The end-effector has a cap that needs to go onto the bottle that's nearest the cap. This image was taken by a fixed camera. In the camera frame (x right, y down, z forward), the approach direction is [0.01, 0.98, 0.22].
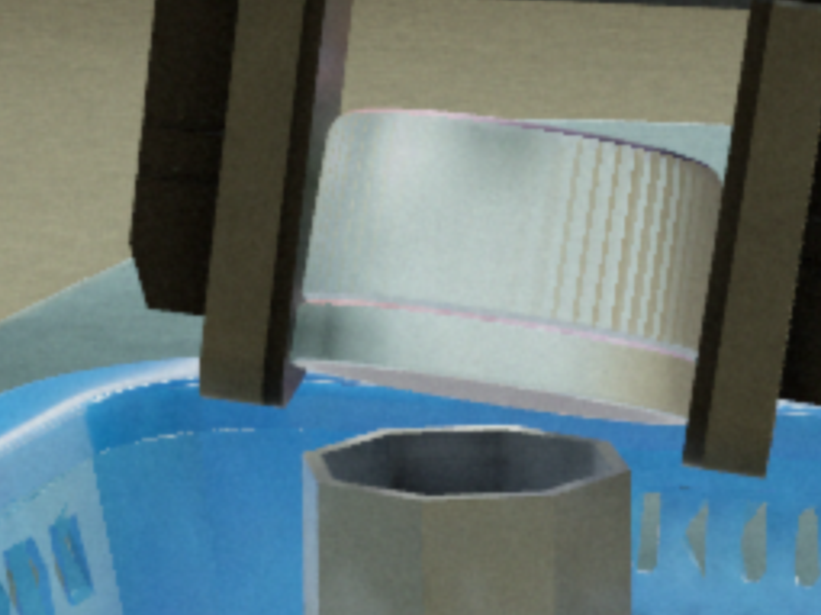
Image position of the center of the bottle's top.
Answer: (465, 461)

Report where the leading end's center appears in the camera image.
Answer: (490, 393)

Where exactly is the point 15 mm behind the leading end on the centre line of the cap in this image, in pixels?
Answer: (519, 205)

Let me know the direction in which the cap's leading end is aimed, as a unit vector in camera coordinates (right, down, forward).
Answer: [-0.15, 0.99, -0.06]

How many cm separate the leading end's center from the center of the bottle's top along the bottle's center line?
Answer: 0.68 cm

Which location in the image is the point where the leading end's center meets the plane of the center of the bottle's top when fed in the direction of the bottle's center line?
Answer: (491, 478)

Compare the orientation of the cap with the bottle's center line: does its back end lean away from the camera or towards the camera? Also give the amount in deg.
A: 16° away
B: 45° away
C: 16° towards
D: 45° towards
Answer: A

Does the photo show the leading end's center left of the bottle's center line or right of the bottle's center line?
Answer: Right

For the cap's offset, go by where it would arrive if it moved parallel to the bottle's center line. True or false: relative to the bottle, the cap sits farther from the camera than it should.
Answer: False

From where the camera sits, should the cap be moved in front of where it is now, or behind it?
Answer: behind

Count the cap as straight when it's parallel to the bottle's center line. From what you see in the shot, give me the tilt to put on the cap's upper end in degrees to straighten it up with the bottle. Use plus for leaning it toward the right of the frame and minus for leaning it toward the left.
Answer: -9°

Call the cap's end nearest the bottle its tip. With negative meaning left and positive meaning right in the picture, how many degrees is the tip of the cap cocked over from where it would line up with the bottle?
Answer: -9°
